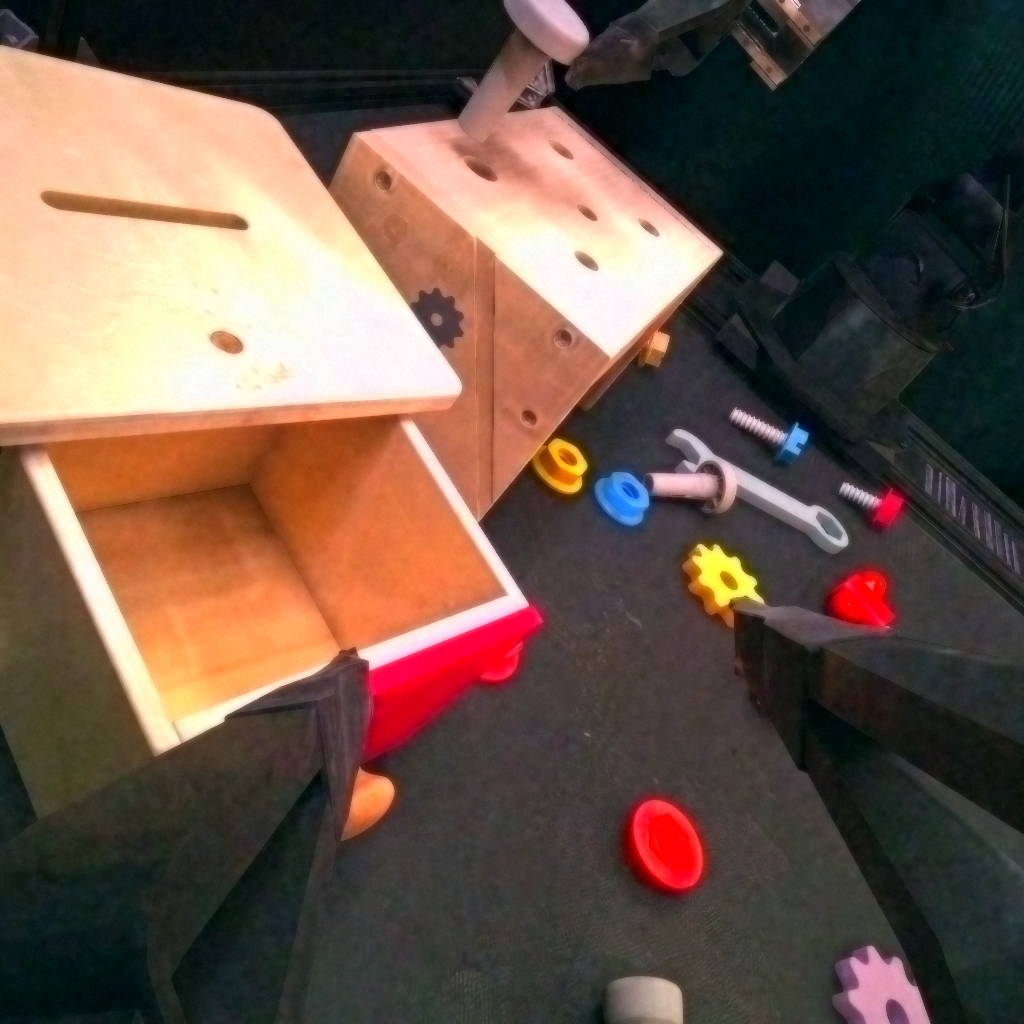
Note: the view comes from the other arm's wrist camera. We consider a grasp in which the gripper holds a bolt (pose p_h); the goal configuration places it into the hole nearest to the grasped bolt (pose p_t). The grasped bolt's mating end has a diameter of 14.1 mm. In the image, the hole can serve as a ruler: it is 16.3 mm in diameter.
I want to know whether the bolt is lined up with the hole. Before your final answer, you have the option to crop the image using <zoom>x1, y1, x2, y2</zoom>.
<zoom>340, 0, 580, 240</zoom>
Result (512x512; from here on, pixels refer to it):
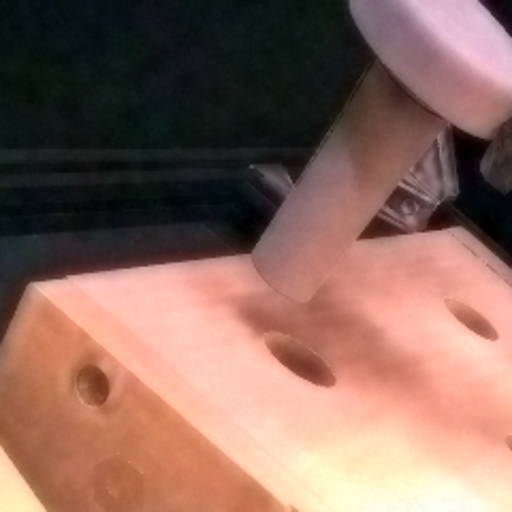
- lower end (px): (280, 277)
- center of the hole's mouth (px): (300, 359)
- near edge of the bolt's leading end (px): (272, 289)
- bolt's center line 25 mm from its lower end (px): (356, 167)
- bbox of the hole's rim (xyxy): [263, 332, 335, 387]
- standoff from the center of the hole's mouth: 11 mm
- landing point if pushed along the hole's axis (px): (252, 326)

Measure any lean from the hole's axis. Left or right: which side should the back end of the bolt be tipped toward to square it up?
Left

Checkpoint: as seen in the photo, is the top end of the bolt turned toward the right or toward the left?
right

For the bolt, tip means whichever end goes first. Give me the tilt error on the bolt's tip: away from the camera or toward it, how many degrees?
Away from the camera, 5°

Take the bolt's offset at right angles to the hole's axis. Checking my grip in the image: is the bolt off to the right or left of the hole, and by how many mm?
Left, 11 mm

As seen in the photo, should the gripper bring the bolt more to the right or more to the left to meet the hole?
It should bring it more to the right.
